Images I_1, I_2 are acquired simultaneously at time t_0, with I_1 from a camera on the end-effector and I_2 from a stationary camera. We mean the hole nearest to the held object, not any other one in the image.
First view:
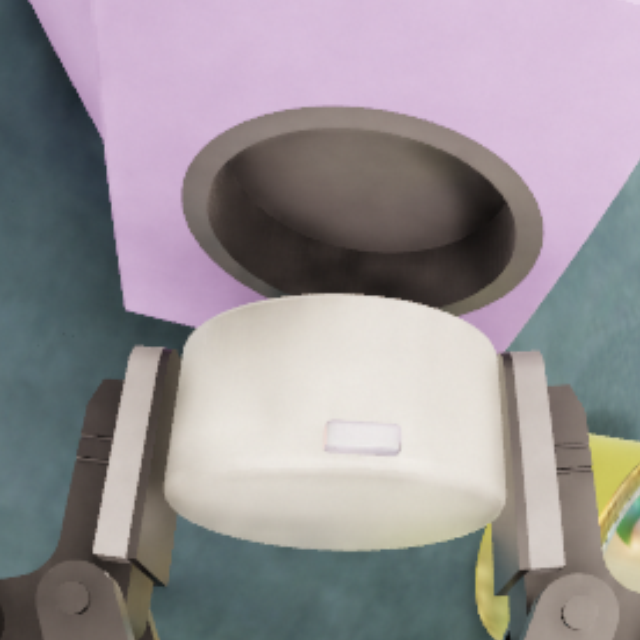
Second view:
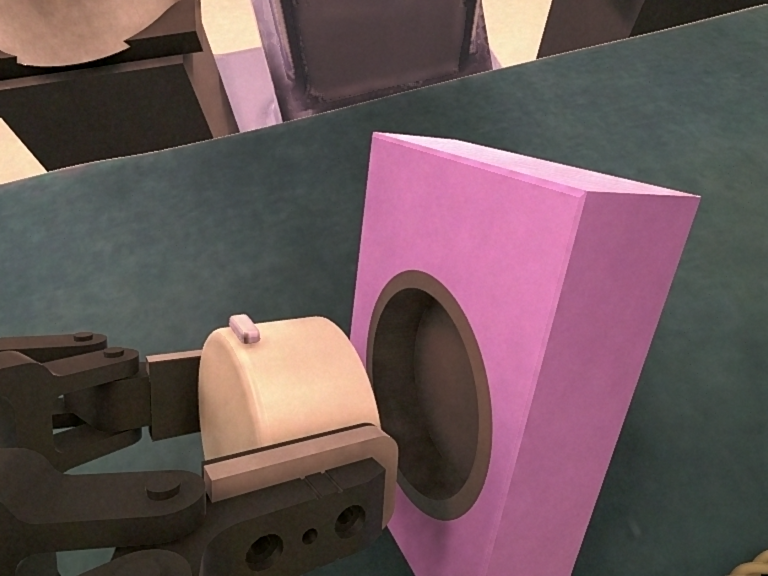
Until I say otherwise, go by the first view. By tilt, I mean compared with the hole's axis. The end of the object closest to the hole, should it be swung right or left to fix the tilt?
It should be swung right.

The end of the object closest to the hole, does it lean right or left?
It leans left.

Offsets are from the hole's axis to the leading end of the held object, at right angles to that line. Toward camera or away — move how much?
4 mm toward the camera.
